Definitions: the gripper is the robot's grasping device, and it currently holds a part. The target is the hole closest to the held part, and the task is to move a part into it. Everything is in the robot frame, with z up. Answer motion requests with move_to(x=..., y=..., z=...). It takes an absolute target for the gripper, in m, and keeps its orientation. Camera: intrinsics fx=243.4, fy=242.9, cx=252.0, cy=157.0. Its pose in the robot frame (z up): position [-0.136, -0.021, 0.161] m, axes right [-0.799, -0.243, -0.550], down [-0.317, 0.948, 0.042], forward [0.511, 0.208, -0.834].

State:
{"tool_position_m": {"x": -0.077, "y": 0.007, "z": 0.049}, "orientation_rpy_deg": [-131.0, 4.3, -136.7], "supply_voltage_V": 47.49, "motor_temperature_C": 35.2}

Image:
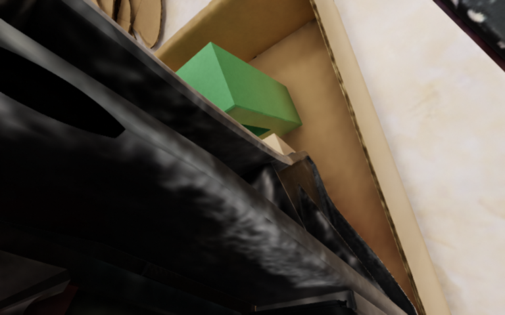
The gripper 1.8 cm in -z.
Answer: move_to(x=-0.077, y=0.007, z=0.031)
